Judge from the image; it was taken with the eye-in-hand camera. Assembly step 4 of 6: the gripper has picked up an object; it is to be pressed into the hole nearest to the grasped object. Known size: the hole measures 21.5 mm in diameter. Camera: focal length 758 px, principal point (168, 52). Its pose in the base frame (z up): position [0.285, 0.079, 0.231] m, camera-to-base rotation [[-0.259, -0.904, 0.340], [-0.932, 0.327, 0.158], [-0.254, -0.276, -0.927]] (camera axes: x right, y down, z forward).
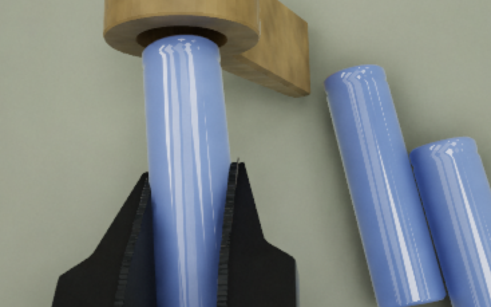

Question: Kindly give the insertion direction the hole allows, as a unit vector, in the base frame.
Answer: [0.96, -0.28, 0.00]
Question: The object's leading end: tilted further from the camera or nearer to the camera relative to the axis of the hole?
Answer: Further
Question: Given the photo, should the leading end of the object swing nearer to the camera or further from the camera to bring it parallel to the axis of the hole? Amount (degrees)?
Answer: 9° nearer
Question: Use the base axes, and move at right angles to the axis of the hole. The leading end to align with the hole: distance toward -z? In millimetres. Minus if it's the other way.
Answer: 1.8
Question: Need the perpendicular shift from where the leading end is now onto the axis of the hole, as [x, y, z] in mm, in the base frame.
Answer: [0.0, 0.1, -1.8]
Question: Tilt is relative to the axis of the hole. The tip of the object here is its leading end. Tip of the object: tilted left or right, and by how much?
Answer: Left by 5°
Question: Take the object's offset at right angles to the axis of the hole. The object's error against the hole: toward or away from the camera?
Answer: Toward
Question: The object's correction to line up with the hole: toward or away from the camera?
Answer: Away
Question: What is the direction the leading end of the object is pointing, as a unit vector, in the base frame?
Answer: [0.98, -0.17, -0.13]
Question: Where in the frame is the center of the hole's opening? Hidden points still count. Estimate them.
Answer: (181, 40)
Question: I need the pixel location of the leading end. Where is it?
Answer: (180, 49)
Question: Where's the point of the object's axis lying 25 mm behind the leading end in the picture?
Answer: (188, 153)
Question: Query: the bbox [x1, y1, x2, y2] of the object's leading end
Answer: [141, 32, 218, 65]
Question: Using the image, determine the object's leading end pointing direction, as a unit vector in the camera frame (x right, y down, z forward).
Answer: [-0.07, -0.90, 0.42]
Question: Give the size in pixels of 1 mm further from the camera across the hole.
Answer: 1.3
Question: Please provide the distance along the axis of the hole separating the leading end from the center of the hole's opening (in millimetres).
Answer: 2.9
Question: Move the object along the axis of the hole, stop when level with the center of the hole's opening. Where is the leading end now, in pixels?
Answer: (180, 38)
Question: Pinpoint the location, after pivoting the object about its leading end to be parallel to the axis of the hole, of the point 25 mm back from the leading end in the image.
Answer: (179, 157)
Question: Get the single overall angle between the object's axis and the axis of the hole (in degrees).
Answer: 10
